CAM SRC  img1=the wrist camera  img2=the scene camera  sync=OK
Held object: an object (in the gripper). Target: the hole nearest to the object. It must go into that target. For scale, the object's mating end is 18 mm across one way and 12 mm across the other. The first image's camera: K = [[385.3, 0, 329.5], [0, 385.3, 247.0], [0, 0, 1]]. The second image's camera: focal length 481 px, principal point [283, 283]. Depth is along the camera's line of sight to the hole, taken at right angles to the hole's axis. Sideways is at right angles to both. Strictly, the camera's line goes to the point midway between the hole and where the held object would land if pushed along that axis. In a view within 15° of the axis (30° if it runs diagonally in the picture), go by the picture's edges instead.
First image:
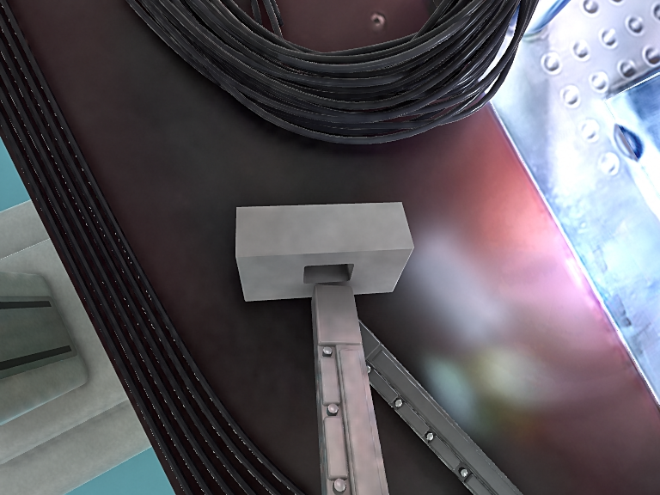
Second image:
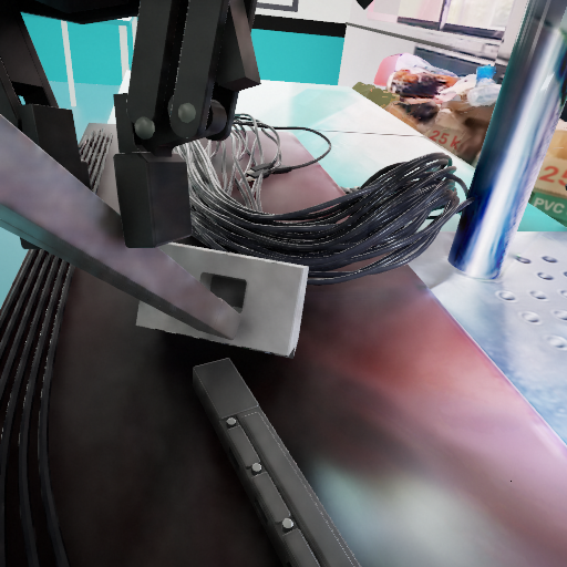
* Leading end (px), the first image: [331, 293]
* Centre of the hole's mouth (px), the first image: [328, 273]
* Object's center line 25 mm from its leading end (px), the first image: [336, 337]
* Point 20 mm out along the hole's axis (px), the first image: [333, 316]
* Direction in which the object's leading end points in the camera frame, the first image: [-0.08, -0.62, 0.78]
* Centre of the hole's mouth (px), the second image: [221, 292]
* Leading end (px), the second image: [219, 322]
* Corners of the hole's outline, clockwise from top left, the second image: [201, 271], [247, 280], [241, 314], [195, 305]
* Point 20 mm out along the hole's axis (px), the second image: [207, 296]
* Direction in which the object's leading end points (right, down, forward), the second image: [0.14, 0.26, 0.96]
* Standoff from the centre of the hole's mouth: 3.3 mm
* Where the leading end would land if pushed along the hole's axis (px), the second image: [221, 321]
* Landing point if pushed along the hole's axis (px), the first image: [330, 287]
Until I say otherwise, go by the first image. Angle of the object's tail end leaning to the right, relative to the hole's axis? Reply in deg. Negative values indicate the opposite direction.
-1
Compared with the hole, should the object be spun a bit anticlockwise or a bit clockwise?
anticlockwise
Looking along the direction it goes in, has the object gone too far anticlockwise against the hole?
No
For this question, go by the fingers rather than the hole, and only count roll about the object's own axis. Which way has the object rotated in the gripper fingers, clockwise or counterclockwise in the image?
Clockwise
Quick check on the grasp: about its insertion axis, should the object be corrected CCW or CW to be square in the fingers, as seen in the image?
CCW
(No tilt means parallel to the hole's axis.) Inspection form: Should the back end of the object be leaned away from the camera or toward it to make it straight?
The back end should be leaned 18° away from the camera.
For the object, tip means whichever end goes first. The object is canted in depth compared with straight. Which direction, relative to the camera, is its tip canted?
Away from the camera
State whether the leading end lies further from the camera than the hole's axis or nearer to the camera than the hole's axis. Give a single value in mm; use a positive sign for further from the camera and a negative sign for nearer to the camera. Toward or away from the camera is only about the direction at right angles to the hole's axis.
13.1
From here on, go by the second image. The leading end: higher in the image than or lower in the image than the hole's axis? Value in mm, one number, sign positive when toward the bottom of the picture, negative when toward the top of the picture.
12.3
